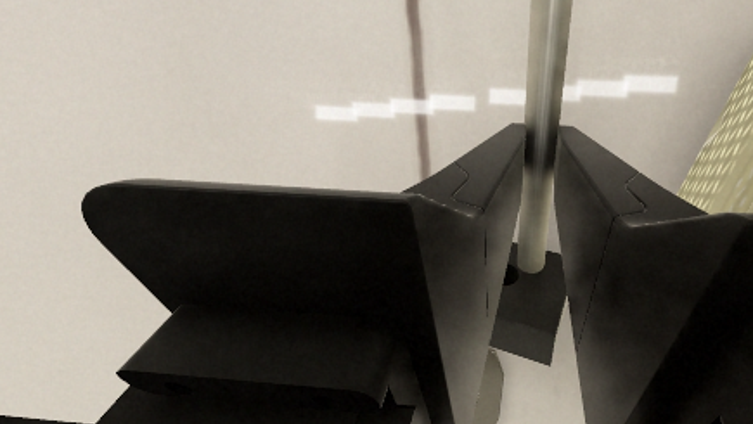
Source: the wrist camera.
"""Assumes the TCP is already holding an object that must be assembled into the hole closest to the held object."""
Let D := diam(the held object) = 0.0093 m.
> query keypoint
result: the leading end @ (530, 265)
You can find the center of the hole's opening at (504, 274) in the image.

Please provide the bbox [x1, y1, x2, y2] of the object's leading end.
[516, 257, 544, 274]
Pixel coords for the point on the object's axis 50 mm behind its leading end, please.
(541, 120)
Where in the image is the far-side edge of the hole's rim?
(505, 263)
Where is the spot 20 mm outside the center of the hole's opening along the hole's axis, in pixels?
(504, 231)
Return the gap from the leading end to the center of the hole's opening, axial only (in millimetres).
5.4 mm
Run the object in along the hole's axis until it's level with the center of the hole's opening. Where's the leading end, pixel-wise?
(529, 276)
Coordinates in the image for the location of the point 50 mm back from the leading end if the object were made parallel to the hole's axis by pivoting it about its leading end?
(540, 128)
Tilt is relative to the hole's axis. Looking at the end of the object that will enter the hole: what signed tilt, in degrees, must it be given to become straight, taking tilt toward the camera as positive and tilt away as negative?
-6.3°
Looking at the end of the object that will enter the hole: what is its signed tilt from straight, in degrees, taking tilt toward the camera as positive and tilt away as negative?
6.3°
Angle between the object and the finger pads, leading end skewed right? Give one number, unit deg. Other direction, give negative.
0.1
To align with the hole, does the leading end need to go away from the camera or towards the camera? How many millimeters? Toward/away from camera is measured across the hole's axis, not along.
away, 0.3 mm
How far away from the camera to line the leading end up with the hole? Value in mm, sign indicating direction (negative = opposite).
0.3
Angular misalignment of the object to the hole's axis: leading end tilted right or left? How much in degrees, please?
left, 0.7°
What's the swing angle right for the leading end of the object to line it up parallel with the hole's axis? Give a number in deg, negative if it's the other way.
0.7
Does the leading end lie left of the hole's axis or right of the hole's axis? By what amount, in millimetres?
right, 9.0 mm
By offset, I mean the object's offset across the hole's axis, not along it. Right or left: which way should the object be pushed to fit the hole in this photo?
It should be pushed to the left.
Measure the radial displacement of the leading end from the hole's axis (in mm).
9.0 mm
